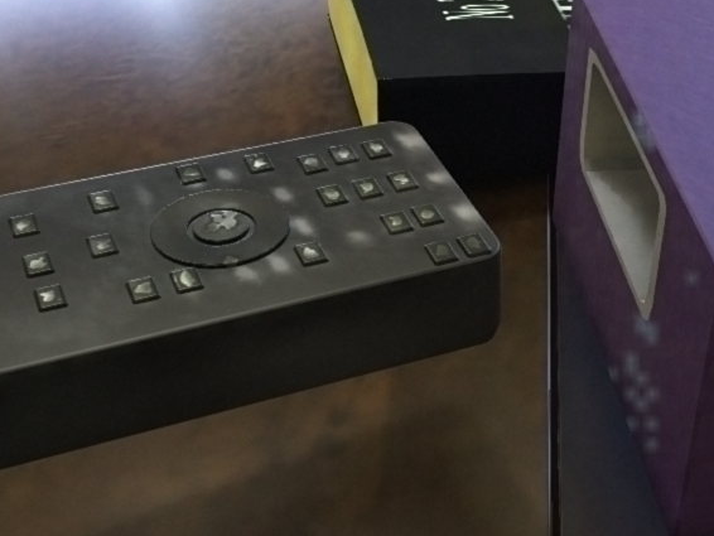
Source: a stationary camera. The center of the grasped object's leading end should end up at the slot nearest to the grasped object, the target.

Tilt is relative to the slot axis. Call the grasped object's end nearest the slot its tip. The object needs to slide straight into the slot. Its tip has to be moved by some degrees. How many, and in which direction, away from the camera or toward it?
10 degrees, toward the camera.
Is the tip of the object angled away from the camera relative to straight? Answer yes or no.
yes
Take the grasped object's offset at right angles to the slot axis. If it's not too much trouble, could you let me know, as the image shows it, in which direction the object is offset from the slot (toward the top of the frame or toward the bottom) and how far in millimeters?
Toward the bottom of the frame, 8.5 mm
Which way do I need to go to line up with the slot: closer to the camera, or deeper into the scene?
Deeper into the scene.
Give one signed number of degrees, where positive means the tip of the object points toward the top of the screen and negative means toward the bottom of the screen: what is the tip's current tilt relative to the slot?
10
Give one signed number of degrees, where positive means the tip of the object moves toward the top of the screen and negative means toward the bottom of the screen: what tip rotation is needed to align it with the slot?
-10
